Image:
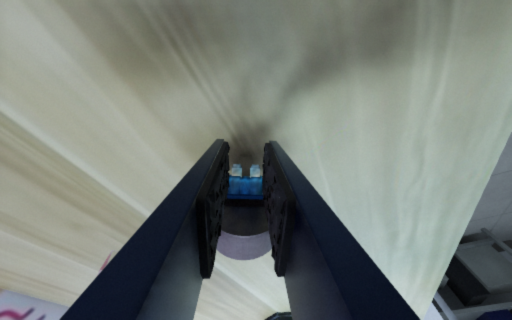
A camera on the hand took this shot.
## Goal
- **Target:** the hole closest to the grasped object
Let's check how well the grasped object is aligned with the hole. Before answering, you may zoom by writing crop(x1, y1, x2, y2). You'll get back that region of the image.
crop(190, 140, 290, 240)
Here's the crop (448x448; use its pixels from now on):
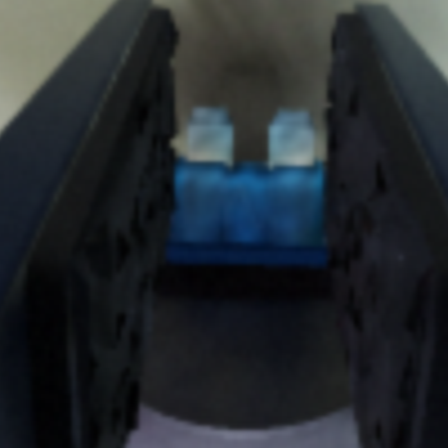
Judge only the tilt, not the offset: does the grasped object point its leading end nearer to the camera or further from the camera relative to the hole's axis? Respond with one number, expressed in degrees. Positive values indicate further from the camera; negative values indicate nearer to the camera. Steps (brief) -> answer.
If it were straight, the grasped object would be seen about 43° from end-on
It's seen about 57° from end-on
Its rear end leans 57 - 43 = 14° further from the camera, so its leading end points nearer to the camera
Answer: -14
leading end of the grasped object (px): (247, 252)
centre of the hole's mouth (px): (249, 262)
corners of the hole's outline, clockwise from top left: (151, 227), (345, 229), (354, 299), (141, 298)
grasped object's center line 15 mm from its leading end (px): (251, 140)
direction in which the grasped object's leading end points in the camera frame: [-0.05, 0.93, 0.36]
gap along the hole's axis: 1.7 mm
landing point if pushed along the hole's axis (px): (247, 262)
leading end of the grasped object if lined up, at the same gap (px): (249, 252)
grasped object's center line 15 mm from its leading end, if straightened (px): (251, 157)
